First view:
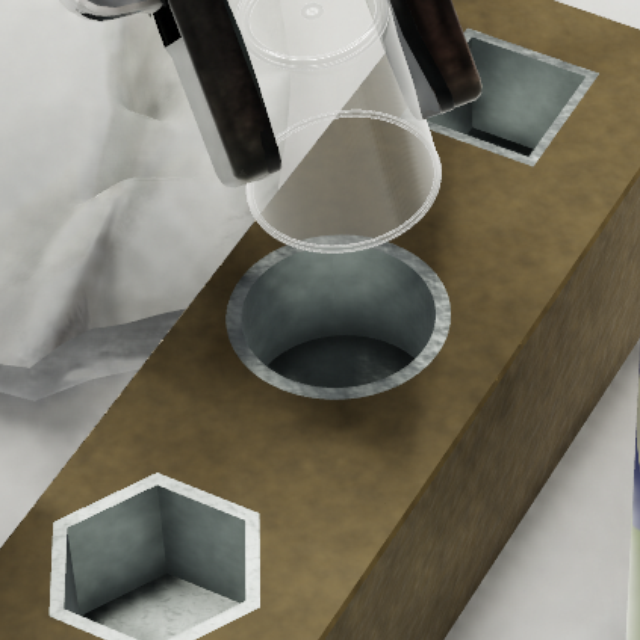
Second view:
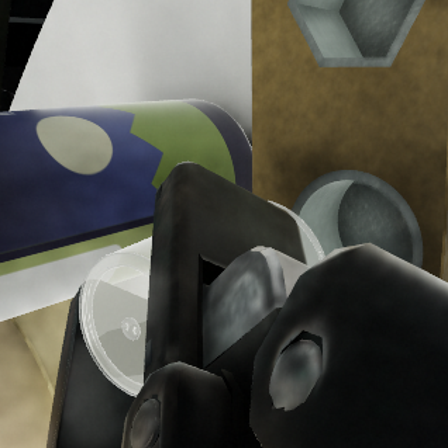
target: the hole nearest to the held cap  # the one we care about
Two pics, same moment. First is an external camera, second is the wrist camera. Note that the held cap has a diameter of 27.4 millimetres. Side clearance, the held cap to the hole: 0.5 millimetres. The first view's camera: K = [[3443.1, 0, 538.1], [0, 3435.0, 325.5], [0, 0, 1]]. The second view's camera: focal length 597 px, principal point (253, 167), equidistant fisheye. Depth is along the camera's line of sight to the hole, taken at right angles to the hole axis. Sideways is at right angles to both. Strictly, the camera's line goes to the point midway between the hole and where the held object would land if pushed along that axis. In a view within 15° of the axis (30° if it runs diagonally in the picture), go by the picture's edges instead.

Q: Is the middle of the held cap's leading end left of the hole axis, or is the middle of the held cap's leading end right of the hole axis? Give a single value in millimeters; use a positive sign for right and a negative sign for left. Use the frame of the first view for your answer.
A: 1.7

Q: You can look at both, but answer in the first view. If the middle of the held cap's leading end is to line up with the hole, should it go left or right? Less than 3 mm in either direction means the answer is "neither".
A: neither

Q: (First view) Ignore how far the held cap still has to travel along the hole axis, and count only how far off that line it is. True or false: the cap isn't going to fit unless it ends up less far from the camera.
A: False

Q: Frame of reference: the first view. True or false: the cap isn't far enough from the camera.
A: True

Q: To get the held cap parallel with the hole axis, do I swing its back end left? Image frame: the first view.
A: no

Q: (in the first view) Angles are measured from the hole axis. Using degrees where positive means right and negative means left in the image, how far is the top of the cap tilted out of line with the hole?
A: -6°
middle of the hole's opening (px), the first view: (338, 315)
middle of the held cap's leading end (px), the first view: (344, 182)
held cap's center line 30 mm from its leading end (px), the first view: (314, 26)
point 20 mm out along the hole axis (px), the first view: (333, 220)
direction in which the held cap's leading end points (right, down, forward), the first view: [0.09, 0.67, 0.74]
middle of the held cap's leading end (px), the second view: (259, 275)
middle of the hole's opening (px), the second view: (351, 245)
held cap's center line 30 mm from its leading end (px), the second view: (144, 323)
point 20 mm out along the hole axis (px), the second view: (301, 270)
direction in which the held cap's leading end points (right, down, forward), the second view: [0.53, -0.07, 0.85]
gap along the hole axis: 29.9 mm
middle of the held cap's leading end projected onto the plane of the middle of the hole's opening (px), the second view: (340, 238)
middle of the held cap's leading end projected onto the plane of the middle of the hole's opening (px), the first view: (350, 326)

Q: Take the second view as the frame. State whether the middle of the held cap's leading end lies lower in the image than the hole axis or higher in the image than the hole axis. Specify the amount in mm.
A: higher, 2.4 mm

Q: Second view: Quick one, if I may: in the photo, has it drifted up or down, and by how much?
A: Up, 2.4 mm
